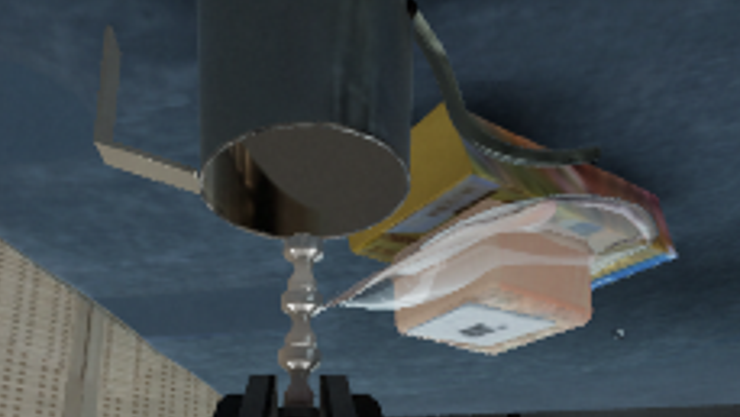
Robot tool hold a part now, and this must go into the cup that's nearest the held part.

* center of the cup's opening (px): (304, 192)
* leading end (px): (303, 242)
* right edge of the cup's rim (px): (405, 191)
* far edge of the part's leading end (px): (303, 251)
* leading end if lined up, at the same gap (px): (304, 259)
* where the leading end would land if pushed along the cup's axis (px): (303, 171)
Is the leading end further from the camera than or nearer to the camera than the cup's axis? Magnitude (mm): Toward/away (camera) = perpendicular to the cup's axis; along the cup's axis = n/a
nearer, 11 mm
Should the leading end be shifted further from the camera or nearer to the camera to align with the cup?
further
